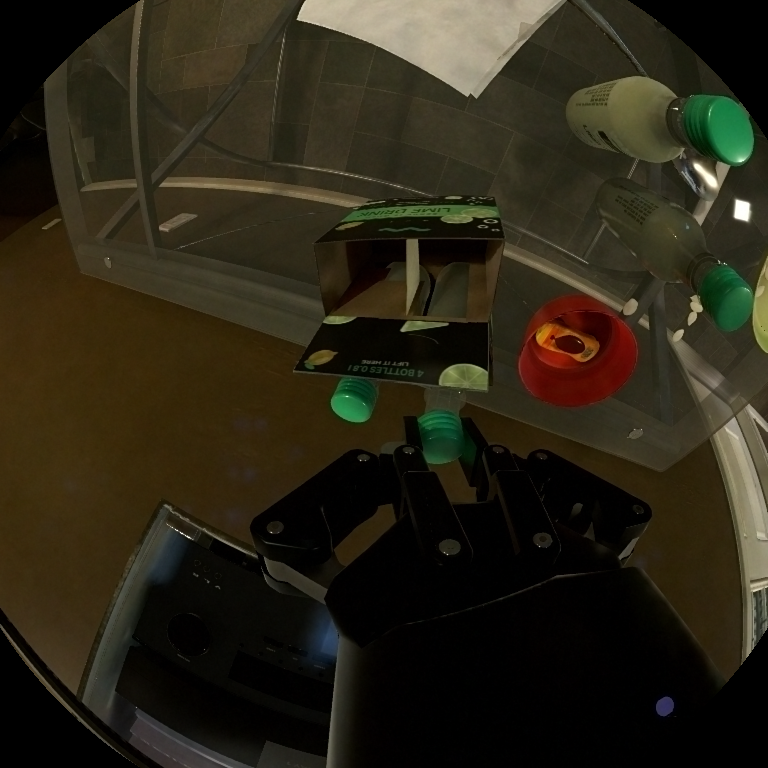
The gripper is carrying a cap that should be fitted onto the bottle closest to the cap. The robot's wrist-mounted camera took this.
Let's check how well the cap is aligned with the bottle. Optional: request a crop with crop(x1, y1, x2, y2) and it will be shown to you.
crop(380, 380, 480, 480)
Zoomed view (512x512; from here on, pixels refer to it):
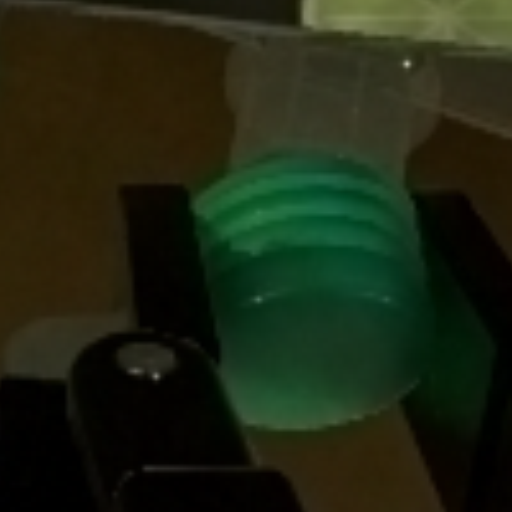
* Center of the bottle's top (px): (313, 196)
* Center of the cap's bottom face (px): (295, 233)
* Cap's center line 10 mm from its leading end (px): (305, 310)
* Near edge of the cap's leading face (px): (309, 150)
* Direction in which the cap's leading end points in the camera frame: [0.01, -0.69, 0.73]
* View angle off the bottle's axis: 53°
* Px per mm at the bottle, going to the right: 9.0
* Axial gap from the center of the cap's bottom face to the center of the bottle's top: 8.6 mm
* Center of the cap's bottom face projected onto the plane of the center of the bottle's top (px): (307, 170)
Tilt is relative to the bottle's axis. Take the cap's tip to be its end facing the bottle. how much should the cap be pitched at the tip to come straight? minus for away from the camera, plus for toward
+4°
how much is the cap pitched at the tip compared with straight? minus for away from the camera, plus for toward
-4°
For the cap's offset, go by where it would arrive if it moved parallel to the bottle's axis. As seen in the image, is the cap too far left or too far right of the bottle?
Too far left
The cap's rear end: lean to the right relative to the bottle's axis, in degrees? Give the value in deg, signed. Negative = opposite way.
14
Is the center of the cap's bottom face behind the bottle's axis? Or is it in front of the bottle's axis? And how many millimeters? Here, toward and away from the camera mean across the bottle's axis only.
4.5 mm in front
